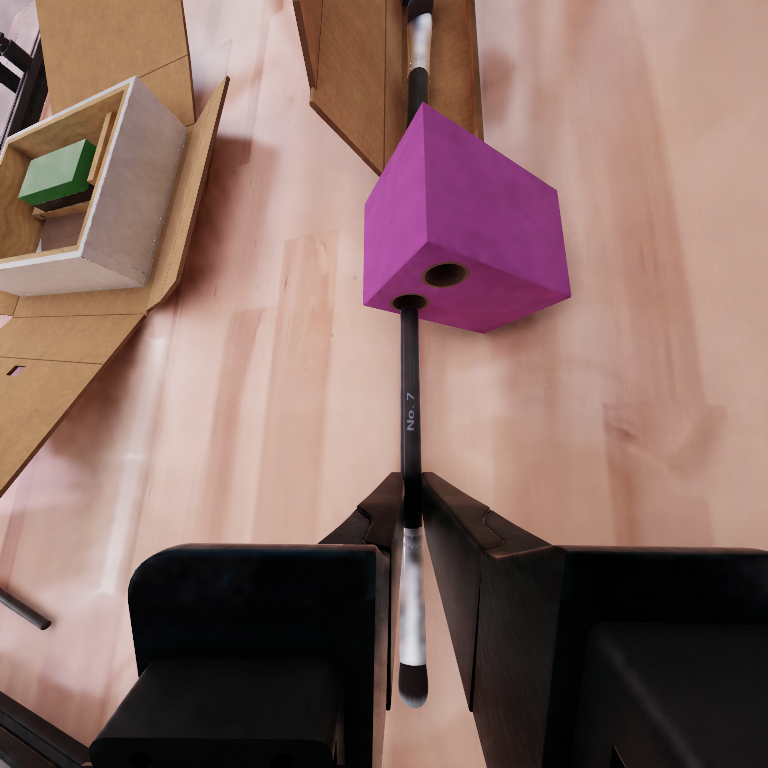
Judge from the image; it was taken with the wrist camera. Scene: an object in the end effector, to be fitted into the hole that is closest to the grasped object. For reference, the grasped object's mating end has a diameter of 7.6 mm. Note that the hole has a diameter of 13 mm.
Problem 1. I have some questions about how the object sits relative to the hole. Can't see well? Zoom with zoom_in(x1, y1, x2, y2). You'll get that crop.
zoom_in(360, 260, 470, 370)
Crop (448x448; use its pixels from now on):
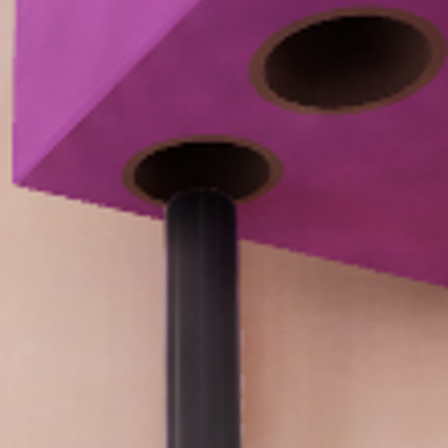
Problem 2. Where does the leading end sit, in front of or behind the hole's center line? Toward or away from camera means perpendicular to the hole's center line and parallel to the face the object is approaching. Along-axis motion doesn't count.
Behind
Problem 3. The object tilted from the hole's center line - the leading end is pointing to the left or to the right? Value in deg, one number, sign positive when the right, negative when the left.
0
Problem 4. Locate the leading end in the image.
(200, 193)
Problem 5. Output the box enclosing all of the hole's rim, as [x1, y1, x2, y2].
[133, 141, 271, 205]
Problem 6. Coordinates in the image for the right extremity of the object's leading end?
(235, 191)
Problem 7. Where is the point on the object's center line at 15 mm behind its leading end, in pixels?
(202, 341)
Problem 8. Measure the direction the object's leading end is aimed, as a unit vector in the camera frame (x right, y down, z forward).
[0.00, -0.99, 0.16]
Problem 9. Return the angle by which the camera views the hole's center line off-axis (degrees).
63
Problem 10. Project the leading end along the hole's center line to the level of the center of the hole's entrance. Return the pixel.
(200, 190)
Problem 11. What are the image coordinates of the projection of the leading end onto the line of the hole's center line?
(202, 177)
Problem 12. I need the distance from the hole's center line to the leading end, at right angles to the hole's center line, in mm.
3.2
